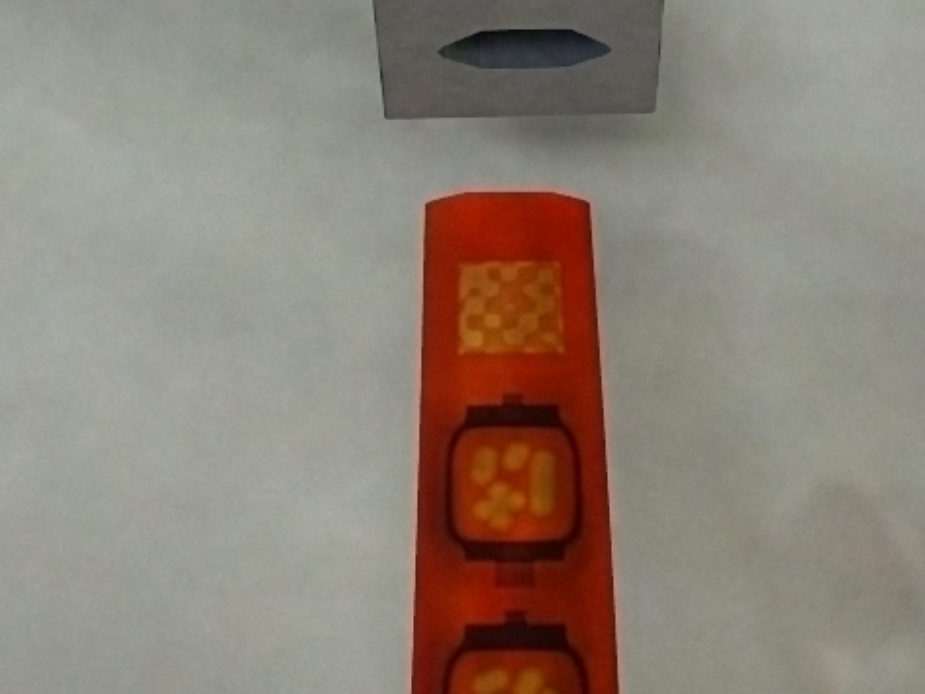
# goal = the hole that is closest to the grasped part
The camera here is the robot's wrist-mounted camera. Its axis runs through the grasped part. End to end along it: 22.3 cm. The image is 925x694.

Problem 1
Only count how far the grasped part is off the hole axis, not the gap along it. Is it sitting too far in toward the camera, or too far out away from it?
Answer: Too far out away from it

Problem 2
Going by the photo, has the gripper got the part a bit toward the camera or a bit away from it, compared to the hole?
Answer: A bit away from the camera, 8.0 mm.

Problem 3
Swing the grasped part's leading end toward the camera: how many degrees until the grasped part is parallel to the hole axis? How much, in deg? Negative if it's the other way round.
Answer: -4
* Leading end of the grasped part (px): [507, 200]
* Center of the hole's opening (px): [524, 49]
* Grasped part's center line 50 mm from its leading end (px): [512, 544]
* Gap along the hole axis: 21.0 mm
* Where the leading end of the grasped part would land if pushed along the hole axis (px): [505, 90]
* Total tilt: 4°
